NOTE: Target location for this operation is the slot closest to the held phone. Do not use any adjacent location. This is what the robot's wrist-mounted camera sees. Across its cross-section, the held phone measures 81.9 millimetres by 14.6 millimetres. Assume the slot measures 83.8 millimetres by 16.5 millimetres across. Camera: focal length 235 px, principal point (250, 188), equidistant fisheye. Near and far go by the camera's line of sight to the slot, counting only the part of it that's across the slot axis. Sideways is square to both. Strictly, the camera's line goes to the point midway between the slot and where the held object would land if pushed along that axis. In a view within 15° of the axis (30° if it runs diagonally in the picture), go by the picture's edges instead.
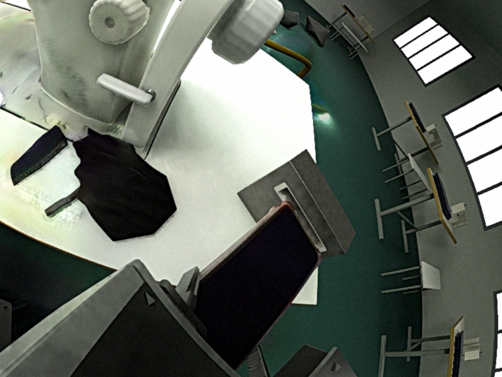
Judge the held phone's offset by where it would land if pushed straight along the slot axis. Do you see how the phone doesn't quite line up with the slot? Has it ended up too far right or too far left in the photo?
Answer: It's ended up too far right.

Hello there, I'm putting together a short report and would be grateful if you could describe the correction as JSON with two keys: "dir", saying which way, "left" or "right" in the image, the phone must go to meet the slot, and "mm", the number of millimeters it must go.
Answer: {"dir": "left", "mm": 8.6}
